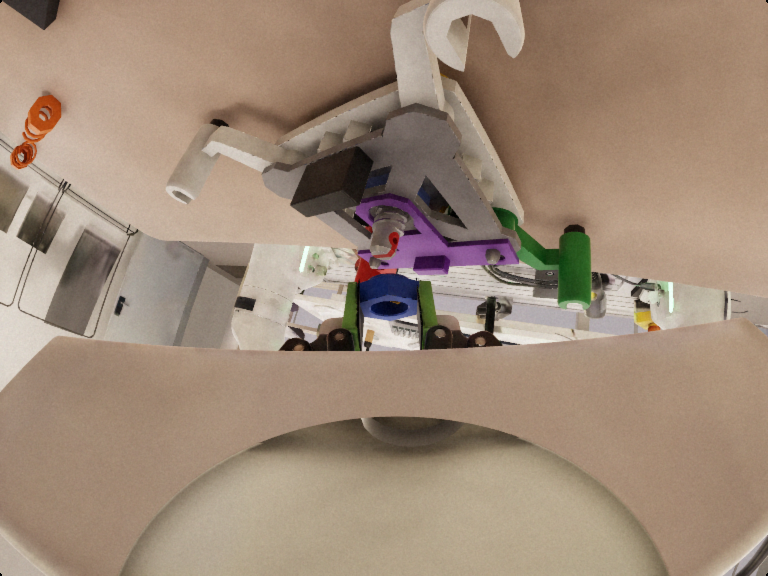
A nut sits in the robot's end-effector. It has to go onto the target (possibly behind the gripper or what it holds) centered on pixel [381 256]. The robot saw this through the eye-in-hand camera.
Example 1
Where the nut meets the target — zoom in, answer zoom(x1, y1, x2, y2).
zoom(330, 220, 430, 320)
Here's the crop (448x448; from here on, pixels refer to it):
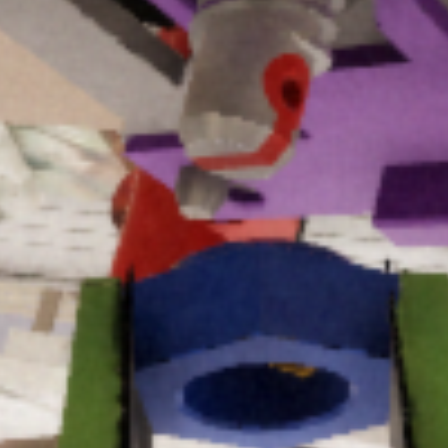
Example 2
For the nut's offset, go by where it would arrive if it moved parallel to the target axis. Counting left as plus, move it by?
8 mm
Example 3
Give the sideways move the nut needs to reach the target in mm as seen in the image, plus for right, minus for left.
-8 mm
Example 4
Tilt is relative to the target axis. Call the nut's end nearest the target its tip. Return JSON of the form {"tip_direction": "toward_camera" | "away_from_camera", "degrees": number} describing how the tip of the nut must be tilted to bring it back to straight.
{"tip_direction": "toward_camera", "degrees": 10}
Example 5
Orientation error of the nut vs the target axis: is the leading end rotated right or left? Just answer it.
left
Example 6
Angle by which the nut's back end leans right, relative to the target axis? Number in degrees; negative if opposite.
14
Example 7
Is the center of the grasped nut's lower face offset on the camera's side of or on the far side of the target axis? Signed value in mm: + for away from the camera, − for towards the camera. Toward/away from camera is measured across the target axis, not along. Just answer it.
1
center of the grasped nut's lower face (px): [262, 285]
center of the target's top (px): [229, 161]
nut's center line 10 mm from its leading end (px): [265, 355]
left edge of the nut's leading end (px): [154, 281]
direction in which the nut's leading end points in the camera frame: [-0.02, -0.90, 0.44]
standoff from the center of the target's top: 15 mm
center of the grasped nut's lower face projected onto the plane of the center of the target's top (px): [288, 178]
